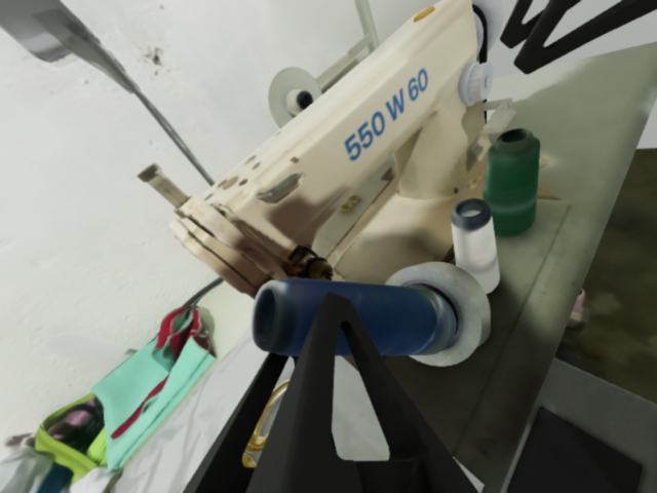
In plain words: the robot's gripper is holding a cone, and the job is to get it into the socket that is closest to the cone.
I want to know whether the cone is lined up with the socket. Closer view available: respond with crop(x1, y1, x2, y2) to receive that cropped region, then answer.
crop(240, 123, 610, 493)
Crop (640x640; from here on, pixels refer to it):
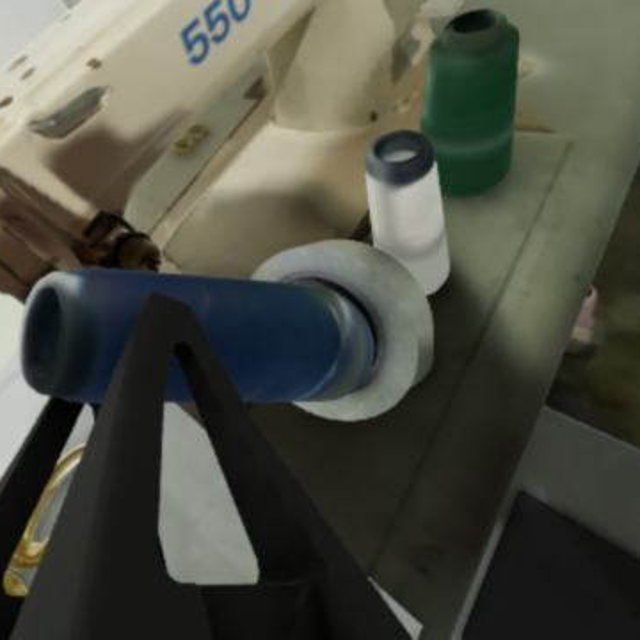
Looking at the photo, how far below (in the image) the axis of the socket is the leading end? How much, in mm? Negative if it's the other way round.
1
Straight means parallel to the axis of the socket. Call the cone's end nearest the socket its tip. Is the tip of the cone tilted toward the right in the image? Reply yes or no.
yes
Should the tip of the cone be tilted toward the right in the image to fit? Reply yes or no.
no
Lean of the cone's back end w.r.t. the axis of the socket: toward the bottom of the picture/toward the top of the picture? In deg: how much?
up, 14 degrees
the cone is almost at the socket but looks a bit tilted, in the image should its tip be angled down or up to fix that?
its tip should be angled up.
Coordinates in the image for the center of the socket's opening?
(316, 331)
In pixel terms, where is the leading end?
(324, 341)
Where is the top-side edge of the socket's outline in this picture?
(317, 277)
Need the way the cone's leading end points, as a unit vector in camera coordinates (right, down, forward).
[0.77, 0.21, 0.60]
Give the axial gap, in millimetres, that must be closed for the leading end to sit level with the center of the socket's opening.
7 mm
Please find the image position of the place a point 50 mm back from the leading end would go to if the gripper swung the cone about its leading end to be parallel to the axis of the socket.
(279, 375)
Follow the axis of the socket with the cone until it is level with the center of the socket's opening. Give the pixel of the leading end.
(329, 337)
